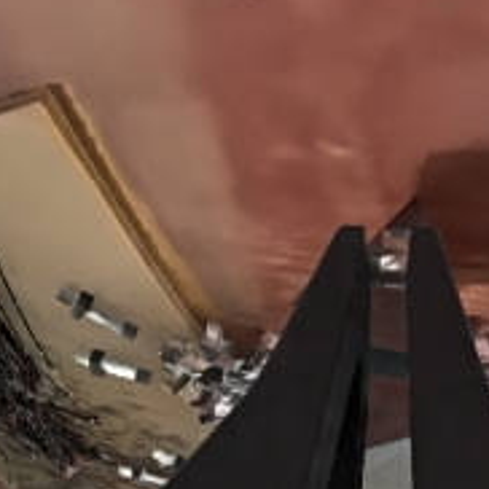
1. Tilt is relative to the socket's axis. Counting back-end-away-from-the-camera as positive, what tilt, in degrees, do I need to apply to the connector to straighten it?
18 degrees

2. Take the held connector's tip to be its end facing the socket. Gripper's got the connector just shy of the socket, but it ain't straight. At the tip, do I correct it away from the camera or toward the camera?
Toward

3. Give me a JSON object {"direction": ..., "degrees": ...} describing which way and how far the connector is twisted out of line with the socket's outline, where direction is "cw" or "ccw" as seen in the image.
{"direction": "ccw", "degrees": 10}
